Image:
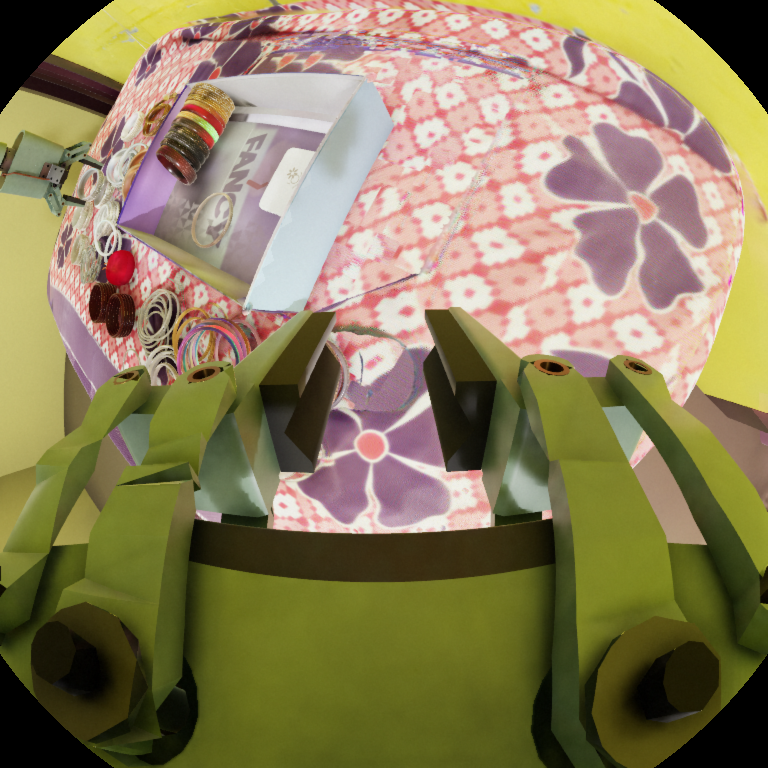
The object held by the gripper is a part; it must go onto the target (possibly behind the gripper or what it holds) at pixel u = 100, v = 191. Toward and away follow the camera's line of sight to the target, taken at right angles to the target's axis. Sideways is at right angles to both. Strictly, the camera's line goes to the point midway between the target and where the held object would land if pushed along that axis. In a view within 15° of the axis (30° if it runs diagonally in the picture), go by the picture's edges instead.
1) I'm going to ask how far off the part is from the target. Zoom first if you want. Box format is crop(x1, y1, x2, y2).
crop(40, 140, 140, 240)
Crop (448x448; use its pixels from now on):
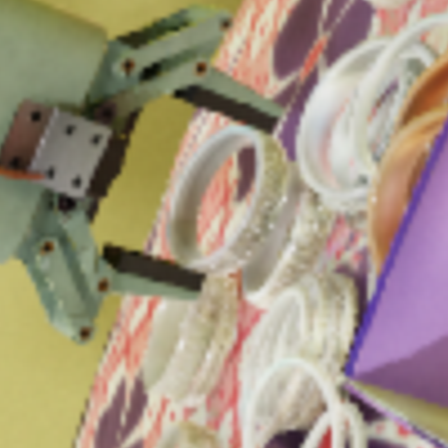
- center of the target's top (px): (272, 229)
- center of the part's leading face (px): (239, 204)
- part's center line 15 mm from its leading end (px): (218, 197)
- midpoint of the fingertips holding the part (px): (240, 203)
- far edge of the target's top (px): (252, 224)
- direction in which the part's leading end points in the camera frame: [-0.08, -0.28, 0.96]
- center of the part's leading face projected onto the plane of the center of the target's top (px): (265, 210)
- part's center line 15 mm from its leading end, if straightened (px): (212, 197)
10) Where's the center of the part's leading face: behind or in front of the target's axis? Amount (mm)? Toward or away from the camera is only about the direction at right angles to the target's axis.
Unclear from this view: probably between 11.0 mm behind and 40.0 mm behind. A closer look or another angle would help.
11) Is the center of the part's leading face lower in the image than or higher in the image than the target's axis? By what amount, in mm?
higher, 7.1 mm
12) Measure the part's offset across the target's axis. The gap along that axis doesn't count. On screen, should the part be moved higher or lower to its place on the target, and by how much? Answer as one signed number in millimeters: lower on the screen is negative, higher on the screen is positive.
-7.1 mm
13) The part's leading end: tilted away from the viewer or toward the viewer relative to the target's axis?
away
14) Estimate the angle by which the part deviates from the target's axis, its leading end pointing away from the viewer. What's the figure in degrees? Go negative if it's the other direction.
23
